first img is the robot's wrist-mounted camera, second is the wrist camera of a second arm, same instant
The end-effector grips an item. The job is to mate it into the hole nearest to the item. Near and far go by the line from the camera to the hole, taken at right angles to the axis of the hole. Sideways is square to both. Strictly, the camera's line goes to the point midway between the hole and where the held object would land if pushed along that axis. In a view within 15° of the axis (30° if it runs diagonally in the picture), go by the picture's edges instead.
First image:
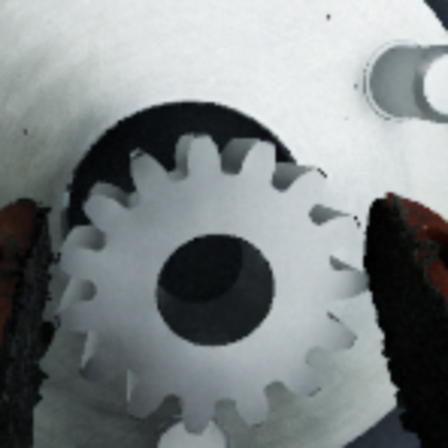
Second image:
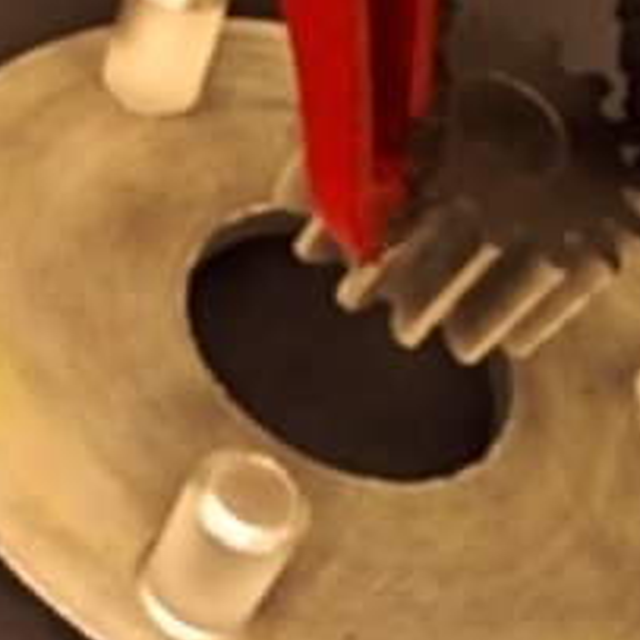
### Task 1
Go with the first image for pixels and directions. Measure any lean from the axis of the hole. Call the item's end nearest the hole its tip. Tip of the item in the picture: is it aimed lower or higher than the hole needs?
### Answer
lower
